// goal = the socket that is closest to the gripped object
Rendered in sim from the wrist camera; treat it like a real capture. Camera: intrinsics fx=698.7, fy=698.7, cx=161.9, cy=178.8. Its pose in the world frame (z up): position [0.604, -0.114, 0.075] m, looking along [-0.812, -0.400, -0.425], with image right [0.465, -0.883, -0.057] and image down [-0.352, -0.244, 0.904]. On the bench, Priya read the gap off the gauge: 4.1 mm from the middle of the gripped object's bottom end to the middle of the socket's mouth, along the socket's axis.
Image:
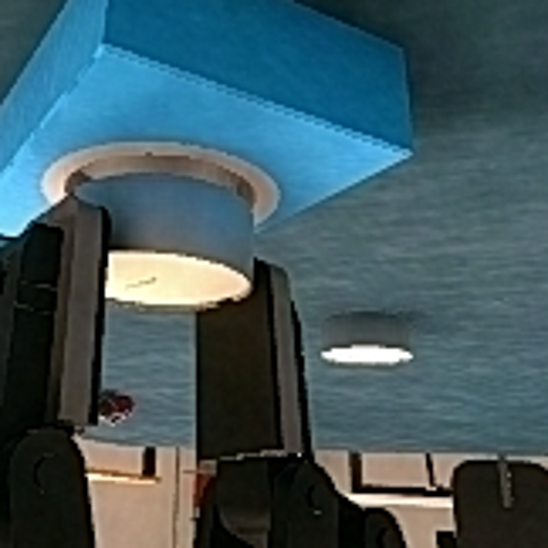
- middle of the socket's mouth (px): (160, 197)
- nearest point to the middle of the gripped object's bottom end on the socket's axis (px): (158, 216)
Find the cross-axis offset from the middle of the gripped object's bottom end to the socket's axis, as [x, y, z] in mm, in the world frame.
[-1.7, -0.8, 0.0]
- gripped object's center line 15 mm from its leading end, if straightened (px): (154, 284)
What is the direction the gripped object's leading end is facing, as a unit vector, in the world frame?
[0.00, 0.00, -1.00]
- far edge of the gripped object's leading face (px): (157, 244)
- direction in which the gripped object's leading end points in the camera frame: [0.06, -0.90, 0.42]
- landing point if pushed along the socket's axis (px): (160, 194)
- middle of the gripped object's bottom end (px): (159, 212)
